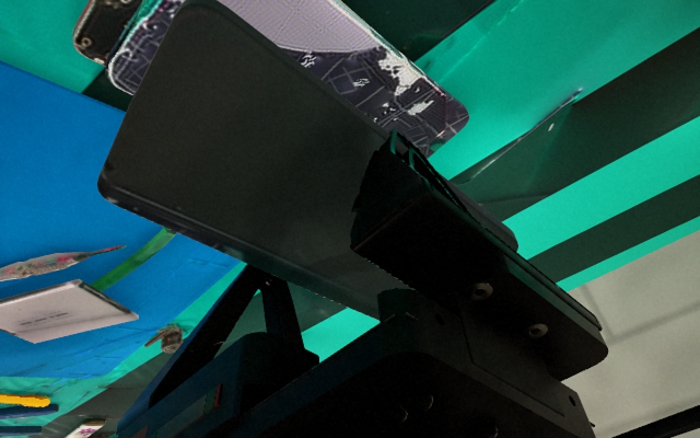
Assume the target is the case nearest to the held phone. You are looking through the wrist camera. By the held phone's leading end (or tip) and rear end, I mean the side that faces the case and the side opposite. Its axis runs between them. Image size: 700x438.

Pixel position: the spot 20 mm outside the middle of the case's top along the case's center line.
[330, 136]

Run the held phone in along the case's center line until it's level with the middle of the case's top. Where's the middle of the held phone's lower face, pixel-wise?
[306, 106]

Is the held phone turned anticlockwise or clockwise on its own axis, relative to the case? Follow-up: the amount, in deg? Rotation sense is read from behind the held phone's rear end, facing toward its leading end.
Anticlockwise, 1°

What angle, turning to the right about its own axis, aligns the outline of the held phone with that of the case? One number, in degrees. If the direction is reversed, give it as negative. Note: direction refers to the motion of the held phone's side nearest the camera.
1

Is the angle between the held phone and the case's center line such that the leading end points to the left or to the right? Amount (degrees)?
Right, 7°

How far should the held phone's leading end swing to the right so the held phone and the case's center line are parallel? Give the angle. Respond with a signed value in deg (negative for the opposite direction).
-7

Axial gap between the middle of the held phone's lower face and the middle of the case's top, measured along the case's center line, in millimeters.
55 mm

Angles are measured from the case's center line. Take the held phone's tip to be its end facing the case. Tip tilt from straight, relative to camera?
11° away from the camera.

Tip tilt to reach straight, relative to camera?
11° toward the camera.

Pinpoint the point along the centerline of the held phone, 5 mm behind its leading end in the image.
[334, 218]

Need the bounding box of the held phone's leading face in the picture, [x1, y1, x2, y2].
[110, 5, 508, 314]

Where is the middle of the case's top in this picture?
[321, 103]

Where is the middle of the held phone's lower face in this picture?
[333, 208]

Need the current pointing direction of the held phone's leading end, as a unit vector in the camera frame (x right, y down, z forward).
[-0.09, -0.72, 0.68]

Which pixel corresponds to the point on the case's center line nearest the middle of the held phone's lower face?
[350, 204]
